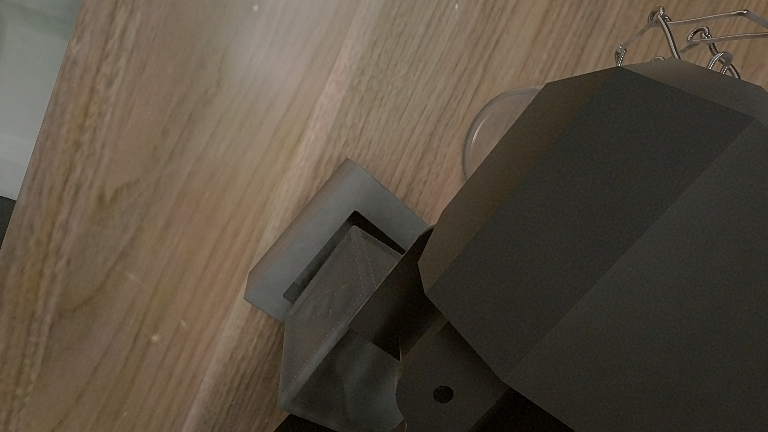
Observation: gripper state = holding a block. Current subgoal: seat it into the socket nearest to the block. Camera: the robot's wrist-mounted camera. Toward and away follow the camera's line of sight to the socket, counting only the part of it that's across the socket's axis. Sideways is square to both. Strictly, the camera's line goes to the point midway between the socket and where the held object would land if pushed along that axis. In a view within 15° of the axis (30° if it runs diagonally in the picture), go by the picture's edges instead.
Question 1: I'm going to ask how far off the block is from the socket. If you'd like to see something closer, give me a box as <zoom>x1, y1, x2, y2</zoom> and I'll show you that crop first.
<zoom>230, 152, 510, 432</zoom>
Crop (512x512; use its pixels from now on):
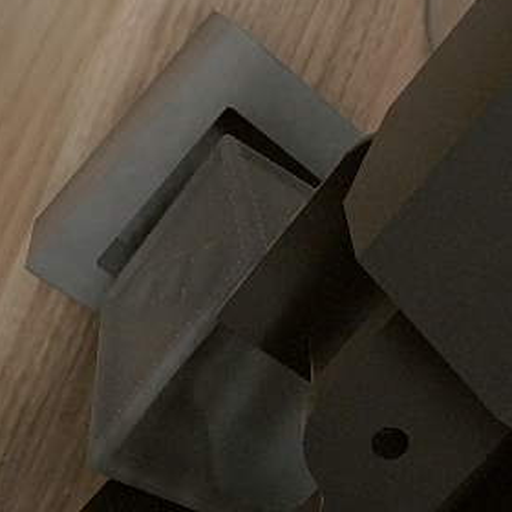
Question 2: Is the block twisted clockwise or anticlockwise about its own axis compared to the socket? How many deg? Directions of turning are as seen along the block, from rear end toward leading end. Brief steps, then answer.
Across its leading end, its midline runs from (189, 338) to (311, 185)
Matched to the socket, that would run from (180, 334) to (320, 191)
So it's rolled about 6° anticlockwise
=> 6° anticlockwise
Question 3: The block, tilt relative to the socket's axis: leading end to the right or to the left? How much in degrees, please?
7° right
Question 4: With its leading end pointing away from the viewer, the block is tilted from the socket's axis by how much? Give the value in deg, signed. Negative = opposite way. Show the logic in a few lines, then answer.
If it were straight, the block would be seen about 29° from end-on
It's seen about 34° from end-on
Its rear end leans 34 - 29 = 5° away from the viewer, so its leading end points toward the viewer
=> -5
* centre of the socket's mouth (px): (238, 241)
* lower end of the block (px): (248, 264)
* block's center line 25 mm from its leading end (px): (263, 323)
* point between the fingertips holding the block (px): (265, 327)
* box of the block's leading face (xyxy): [101, 130, 389, 377]
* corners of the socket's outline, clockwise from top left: (228, 104), (369, 220), (247, 364), (93, 263)
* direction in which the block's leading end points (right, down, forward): [-0.18, -0.35, 0.92]
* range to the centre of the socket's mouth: 19.5 cm
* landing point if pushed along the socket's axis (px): (238, 243)
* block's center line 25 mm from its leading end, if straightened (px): (272, 311)
